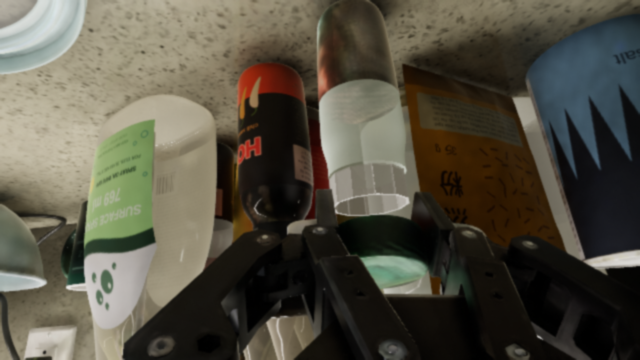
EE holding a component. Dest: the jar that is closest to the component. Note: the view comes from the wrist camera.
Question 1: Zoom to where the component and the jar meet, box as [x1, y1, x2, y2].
[280, 160, 440, 320]
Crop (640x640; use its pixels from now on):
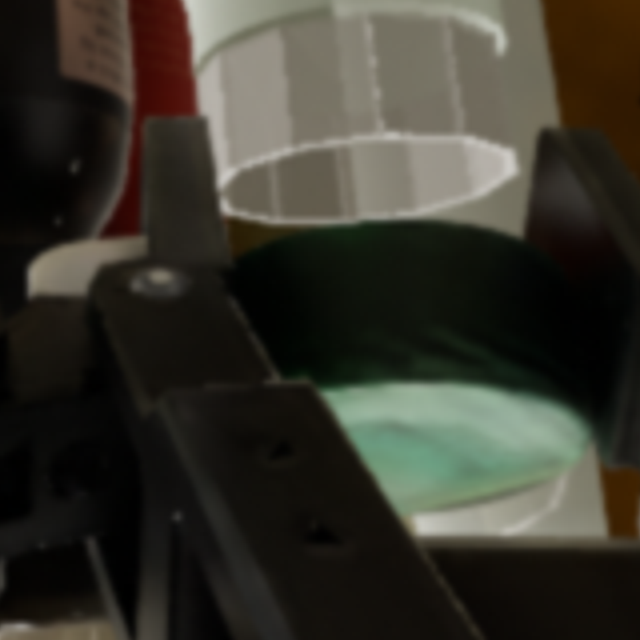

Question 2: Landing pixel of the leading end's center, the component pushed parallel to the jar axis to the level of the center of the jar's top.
(363, 175)

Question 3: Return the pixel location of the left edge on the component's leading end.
(191, 321)

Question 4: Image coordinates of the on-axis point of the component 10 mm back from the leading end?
(387, 391)

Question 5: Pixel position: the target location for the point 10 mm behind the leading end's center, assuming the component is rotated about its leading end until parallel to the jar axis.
(390, 397)

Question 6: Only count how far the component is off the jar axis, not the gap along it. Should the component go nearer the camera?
No

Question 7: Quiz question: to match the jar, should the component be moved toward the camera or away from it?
Away from it

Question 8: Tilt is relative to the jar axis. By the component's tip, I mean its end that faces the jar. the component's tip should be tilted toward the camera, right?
yes

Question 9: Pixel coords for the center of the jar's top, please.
(362, 182)

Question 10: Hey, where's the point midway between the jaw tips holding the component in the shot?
(362, 189)

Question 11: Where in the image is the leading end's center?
(379, 306)

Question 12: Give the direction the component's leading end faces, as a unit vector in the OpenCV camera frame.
[-0.01, -0.83, 0.56]

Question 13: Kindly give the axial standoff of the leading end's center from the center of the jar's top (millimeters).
15.1 mm
